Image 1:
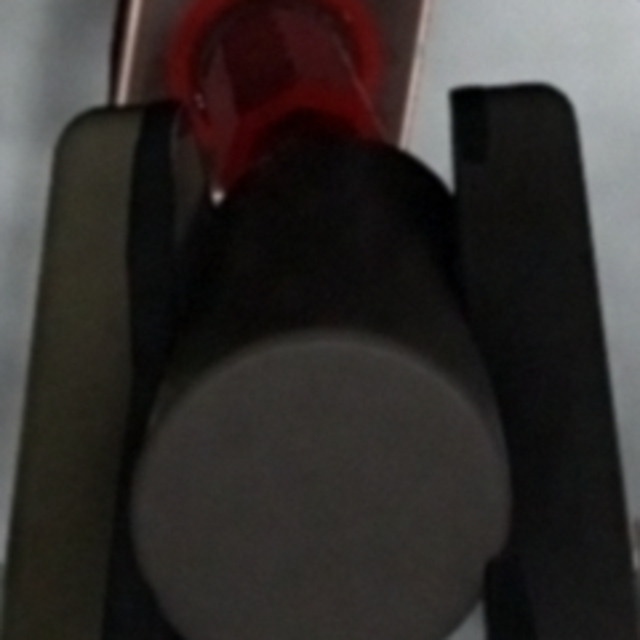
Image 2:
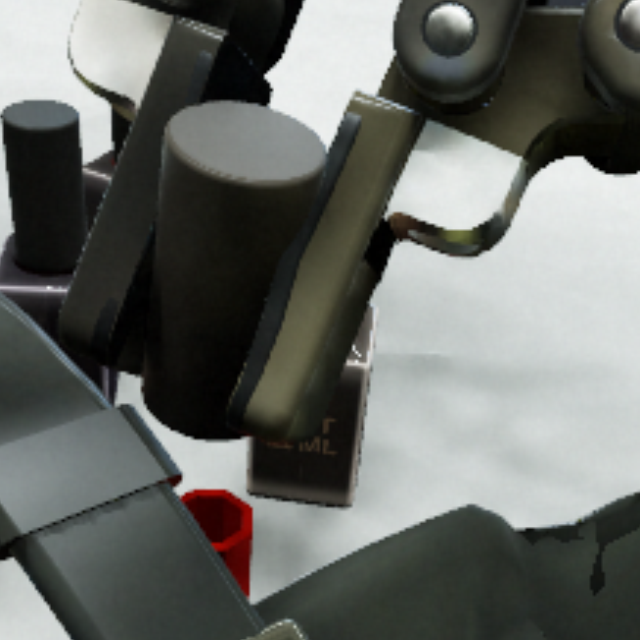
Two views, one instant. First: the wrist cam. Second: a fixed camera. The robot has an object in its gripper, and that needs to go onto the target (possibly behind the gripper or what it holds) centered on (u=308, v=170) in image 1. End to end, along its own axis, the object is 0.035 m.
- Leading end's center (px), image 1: (338,265)
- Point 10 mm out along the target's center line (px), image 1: (322,213)
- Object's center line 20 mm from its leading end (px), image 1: (330,387)
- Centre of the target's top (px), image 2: (208,518)
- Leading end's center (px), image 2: (210,395)
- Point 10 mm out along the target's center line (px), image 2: (209,461)
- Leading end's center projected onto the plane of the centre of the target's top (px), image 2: (208,518)
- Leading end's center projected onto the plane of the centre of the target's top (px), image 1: (308,170)
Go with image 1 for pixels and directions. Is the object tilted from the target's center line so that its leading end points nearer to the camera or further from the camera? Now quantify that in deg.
3° further
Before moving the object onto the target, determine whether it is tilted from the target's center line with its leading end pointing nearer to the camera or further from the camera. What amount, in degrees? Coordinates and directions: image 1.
3° further
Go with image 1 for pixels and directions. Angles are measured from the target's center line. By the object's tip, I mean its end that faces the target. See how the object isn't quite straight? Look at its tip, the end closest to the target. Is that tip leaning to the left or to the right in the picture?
Right
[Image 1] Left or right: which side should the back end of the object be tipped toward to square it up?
Right
